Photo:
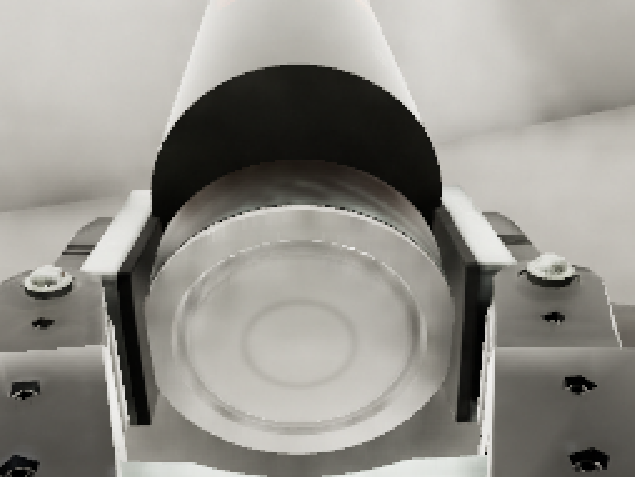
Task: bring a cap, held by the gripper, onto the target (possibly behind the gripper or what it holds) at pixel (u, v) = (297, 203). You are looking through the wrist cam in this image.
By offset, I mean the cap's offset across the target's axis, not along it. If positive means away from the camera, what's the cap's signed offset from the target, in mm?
+11.6 mm

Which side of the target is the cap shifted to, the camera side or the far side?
The far side, 11.6 mm.
